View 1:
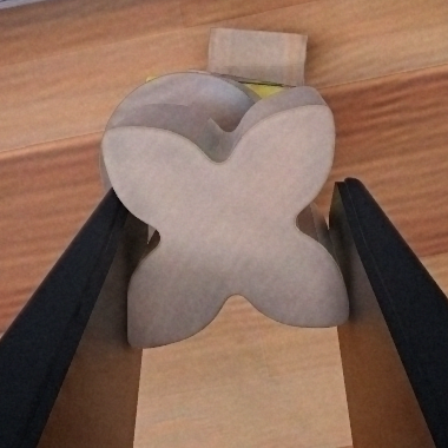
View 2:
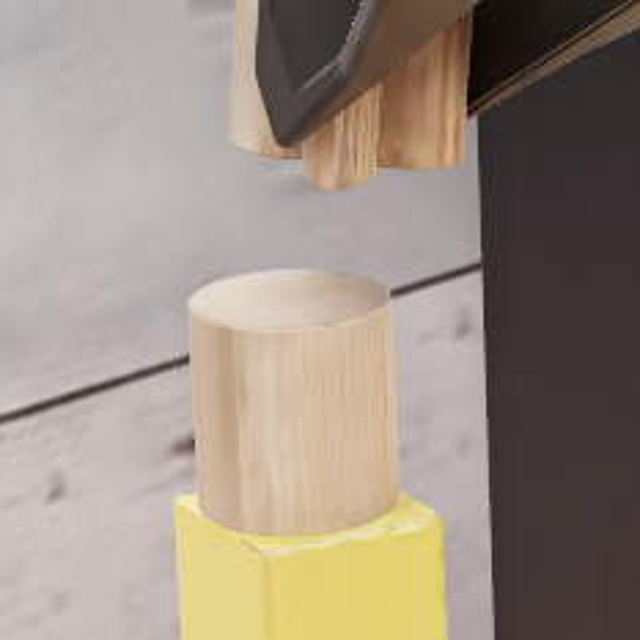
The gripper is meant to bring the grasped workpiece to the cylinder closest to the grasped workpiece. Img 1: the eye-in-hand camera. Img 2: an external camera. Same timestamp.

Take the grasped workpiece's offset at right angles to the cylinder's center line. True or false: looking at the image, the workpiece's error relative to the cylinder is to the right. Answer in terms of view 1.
True
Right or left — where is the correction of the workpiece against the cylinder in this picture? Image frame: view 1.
Left
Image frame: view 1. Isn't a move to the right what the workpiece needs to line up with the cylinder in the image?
No
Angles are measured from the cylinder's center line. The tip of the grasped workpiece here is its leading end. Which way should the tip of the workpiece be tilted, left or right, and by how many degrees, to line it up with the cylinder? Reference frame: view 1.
Right, 3 degrees
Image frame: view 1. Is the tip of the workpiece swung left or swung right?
It's swung left.
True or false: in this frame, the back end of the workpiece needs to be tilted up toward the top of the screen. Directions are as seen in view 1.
True
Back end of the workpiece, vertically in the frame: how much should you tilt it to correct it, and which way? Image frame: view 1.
5°, up
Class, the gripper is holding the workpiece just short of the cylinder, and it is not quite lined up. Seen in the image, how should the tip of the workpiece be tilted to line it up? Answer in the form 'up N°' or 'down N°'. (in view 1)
down 5°
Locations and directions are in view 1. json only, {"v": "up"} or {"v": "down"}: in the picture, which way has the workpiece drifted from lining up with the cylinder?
{"v": "down"}
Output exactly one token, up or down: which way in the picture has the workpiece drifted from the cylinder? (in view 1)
down
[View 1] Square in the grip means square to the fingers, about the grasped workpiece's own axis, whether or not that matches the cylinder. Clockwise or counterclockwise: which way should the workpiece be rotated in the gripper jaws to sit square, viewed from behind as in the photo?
Clockwise
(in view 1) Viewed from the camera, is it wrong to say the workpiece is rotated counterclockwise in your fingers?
No
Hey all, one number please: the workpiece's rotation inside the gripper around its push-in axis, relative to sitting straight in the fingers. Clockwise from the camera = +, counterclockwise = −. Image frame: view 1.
-5°
